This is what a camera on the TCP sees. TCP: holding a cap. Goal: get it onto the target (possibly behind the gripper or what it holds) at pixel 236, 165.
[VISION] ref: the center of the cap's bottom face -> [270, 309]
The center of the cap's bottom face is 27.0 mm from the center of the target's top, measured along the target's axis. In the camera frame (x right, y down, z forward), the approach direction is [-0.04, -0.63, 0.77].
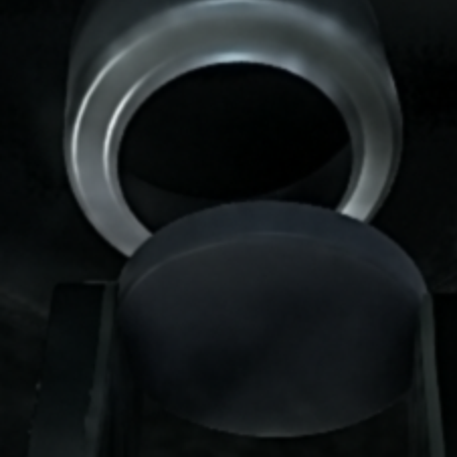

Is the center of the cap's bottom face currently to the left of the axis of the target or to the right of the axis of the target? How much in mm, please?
Right, 2.0 mm
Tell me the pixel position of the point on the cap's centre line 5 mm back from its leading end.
[269, 344]
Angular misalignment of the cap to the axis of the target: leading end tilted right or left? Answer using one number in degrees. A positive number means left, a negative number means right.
-7.0
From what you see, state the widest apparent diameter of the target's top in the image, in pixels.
250 px
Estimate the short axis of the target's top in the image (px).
211 px
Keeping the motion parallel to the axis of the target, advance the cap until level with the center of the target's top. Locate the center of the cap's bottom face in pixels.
[252, 175]
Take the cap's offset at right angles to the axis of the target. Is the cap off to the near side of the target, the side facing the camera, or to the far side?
far
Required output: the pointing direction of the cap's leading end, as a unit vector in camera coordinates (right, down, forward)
[0.06, -0.75, 0.66]
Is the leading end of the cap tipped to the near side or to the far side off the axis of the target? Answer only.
Near side
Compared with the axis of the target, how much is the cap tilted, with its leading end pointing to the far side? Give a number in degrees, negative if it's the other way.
-8.4
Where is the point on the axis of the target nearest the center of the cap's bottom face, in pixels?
[250, 298]
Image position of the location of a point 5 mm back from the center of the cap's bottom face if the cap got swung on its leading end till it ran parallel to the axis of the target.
[274, 339]
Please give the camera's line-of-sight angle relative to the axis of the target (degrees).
32.9°
